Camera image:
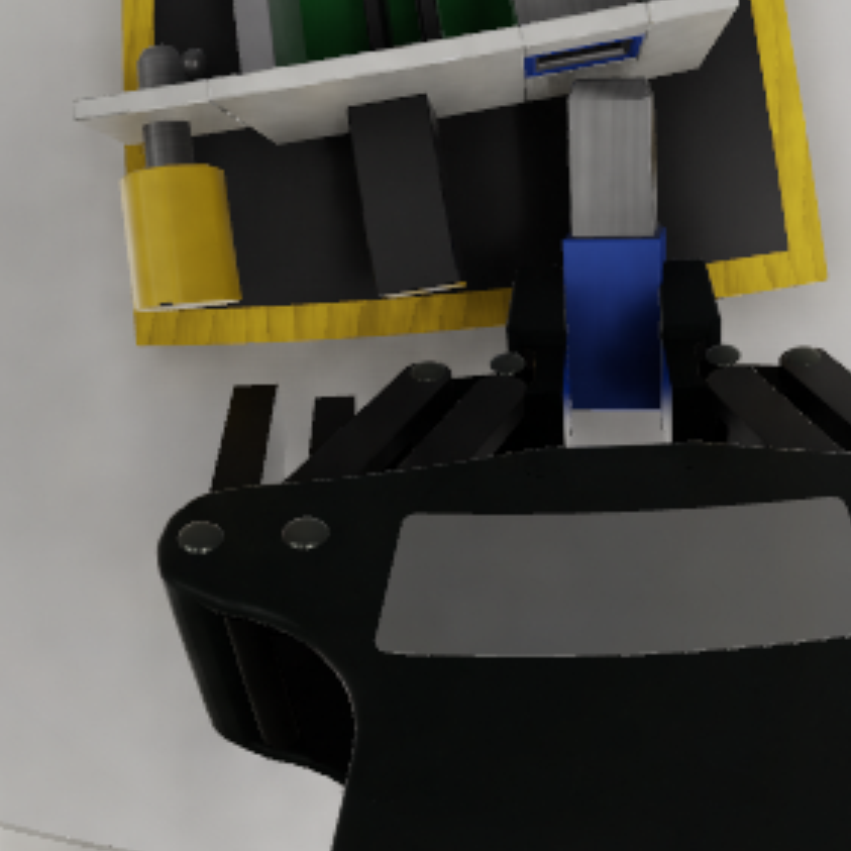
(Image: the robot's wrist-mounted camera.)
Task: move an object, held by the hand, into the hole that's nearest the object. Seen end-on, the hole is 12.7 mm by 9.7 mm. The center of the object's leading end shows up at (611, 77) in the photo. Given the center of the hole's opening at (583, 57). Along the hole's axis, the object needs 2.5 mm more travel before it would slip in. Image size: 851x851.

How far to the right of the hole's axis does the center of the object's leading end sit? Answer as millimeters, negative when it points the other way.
3.3

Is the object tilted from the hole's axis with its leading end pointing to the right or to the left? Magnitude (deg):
10° right

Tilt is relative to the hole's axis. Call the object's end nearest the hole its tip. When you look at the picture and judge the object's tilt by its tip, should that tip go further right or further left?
The tip should go further left.

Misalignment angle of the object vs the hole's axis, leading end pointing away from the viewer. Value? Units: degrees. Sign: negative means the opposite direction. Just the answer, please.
-12

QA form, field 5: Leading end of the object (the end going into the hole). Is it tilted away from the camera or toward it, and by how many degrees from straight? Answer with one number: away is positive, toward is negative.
-12°

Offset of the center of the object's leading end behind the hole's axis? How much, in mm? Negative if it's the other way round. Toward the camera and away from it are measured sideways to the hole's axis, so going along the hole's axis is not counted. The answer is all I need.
6.1

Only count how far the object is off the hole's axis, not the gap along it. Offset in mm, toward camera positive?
-6.1 mm

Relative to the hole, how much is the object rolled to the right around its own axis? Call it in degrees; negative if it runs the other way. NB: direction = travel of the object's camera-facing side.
-11

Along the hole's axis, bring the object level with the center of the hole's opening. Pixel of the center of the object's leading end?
(607, 61)

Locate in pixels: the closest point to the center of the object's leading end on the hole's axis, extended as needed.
(587, 74)
